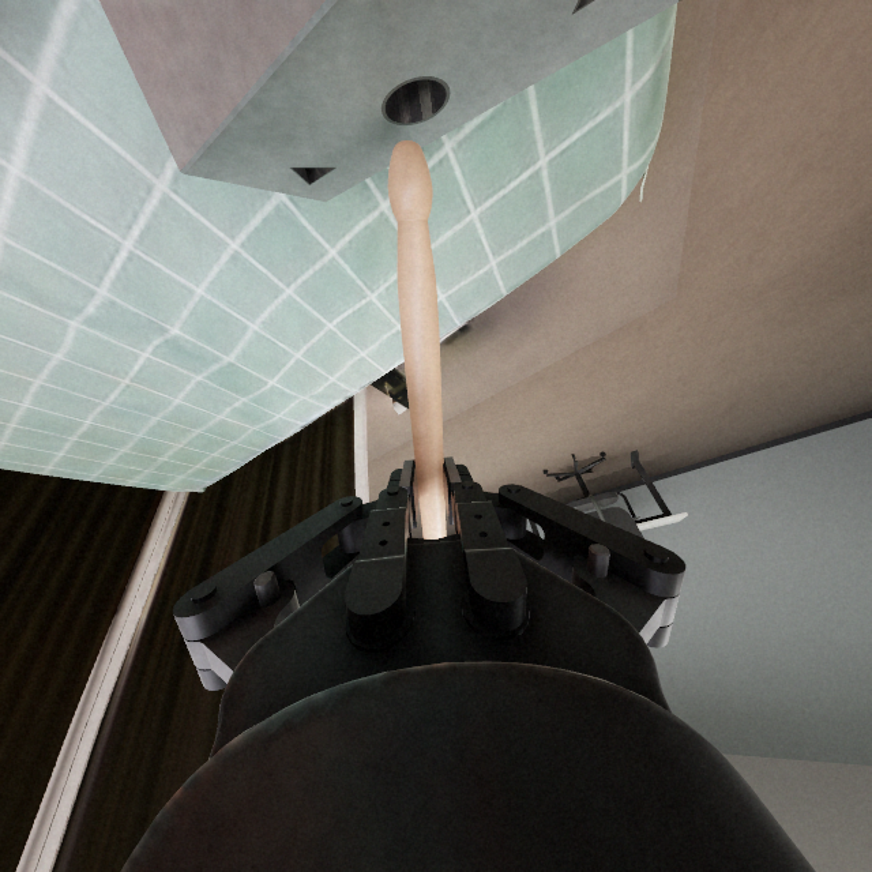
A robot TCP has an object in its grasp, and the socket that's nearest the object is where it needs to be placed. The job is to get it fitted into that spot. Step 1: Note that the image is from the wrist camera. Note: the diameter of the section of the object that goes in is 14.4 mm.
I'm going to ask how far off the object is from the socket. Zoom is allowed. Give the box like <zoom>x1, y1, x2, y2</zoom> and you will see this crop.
<zoom>250, 30, 560, 340</zoom>
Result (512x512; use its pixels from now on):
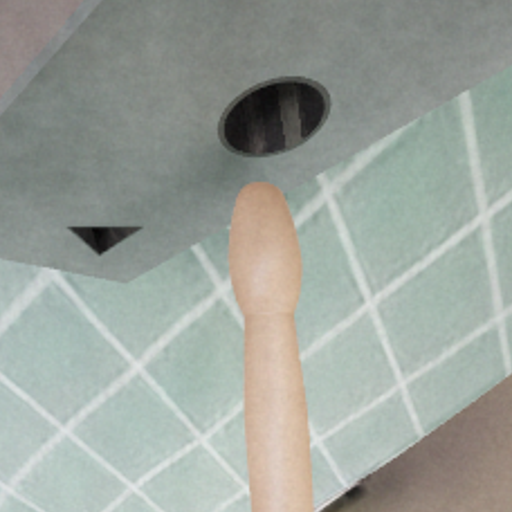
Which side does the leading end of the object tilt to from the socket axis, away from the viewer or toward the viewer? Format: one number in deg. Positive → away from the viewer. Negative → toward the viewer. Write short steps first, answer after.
If it were straight, the object would be seen about 70° from end-on
It's seen about 75° from end-on
Its rear end leans 75 - 70 = 5° away from the viewer, so its leading end points toward the viewer
Answer: -5
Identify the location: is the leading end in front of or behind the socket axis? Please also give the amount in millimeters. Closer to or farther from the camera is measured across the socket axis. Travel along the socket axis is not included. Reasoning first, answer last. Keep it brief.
Leading end at [259, 186], socket at [274, 121]
Gap along the axis ≈ 6.4 mm
Pushed straight in, it lands at [251, 136]
Its miss has a component of 8.2 px away from the viewer
Scale that way ≈ 3.65 px/mm
Offset = 8.2 / 3.65 = 2.2 mm
Answer: 2.2 mm behind
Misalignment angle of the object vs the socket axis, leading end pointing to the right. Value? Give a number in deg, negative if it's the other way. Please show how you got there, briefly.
Leading end at [259, 186]
30 mm back along its center line: [273, 382]
If it were straight, that would be at [292, 379]
The difference has a component of 20.0 px to the left
At about 4.63 px/mm, that's 20.0 / 4.63 = 4.3 mm
Its rear end leans asin(4.3 / 30) = 8° that way, so its leading end points to the right
Answer: 8
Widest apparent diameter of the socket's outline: 106 px
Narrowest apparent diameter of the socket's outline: 65 px
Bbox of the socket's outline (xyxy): [223, 81, 325, 154]
